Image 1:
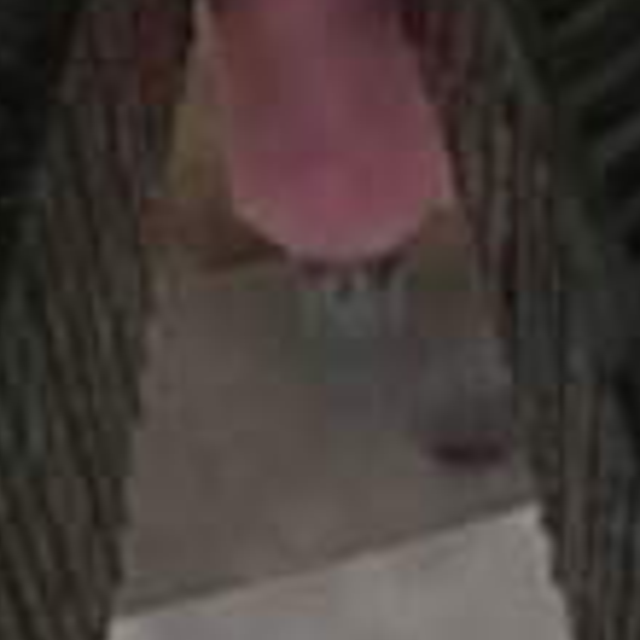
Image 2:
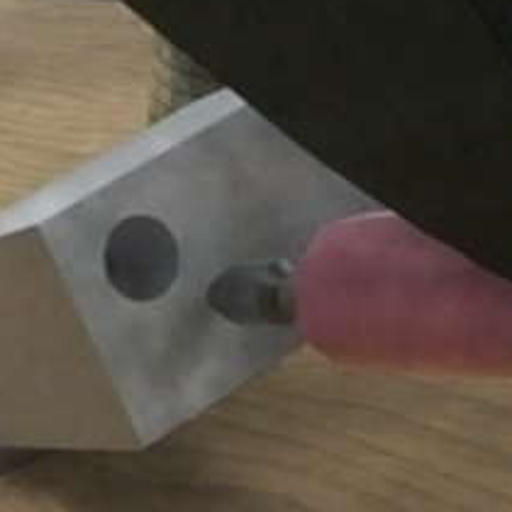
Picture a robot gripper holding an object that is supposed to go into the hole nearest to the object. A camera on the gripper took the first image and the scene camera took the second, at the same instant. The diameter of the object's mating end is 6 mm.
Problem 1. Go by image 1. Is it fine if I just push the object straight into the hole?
No. Tilt the object's back end 5 deg toward the viewer, pivoting on its leading end. Shift the object 6.9 mm to the right and 5.0 mm toward the viewer. Then slide it straight in.
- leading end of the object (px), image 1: (358, 347)
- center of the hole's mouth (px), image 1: (470, 414)
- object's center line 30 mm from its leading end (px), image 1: (326, 44)
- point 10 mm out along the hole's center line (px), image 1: (470, 340)
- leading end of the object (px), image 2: (218, 294)
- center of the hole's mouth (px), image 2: (141, 258)
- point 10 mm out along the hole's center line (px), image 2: (202, 244)
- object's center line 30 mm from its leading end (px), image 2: (466, 288)
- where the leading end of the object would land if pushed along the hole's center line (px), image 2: (212, 295)
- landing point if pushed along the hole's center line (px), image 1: (359, 355)
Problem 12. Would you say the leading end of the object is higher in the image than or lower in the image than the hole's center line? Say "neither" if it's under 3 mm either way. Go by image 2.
lower
